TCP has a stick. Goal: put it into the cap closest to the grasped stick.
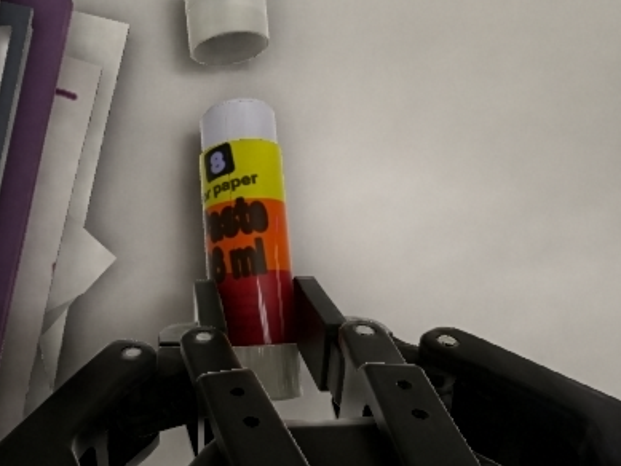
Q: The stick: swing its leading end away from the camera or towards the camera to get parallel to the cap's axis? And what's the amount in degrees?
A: 8° towards

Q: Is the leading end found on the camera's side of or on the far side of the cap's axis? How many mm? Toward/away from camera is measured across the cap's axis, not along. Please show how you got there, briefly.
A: Leading end at (236, 113), cap at (229, 49)
Gap along the axis ≈ 23.9 mm
Pushed straight in, it lands at (230, 47)
Its miss has a component of 1.9 px towards the camera
Scale that way ≈ 1.15 px/mm
Offset = 1.9 / 1.15 = 1.7 mm
Answer: 1.7 mm to the camera's side

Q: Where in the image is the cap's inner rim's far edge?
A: (230, 63)

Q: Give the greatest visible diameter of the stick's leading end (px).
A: 68

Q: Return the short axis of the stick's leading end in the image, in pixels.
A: 29

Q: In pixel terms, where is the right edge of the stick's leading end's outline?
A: (270, 108)

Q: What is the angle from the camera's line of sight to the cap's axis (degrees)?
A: 67

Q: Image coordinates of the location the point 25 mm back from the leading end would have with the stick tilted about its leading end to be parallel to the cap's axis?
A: (242, 181)

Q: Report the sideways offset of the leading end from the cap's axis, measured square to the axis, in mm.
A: 1.7
